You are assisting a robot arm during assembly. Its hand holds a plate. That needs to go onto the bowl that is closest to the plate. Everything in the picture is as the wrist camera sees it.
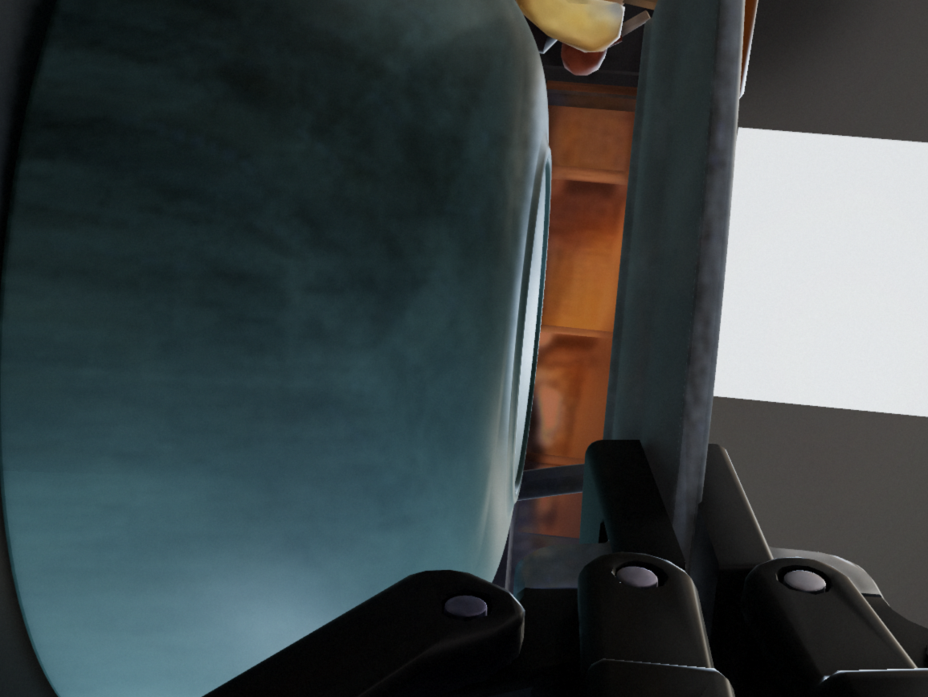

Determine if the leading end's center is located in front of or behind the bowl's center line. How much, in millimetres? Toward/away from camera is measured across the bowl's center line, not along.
Can't tell exactly from this view: somewhere between 13.0 mm in front and 5.0 mm behind. A closer look or another angle would help.
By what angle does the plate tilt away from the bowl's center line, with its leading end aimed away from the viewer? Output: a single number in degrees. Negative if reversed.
1
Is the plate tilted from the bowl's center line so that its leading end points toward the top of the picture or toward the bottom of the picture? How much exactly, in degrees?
0°
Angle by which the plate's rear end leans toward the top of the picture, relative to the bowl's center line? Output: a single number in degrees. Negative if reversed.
0
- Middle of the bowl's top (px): (533, 326)
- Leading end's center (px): (613, 352)
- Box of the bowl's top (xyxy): [512, 133, 552, 515]
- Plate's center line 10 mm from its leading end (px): (663, 357)
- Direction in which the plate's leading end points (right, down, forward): [-0.99, -0.10, 0.10]
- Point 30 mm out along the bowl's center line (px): (684, 341)
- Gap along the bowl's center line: 16.2 mm
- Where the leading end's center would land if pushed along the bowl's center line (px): (532, 344)
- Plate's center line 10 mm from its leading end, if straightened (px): (663, 357)
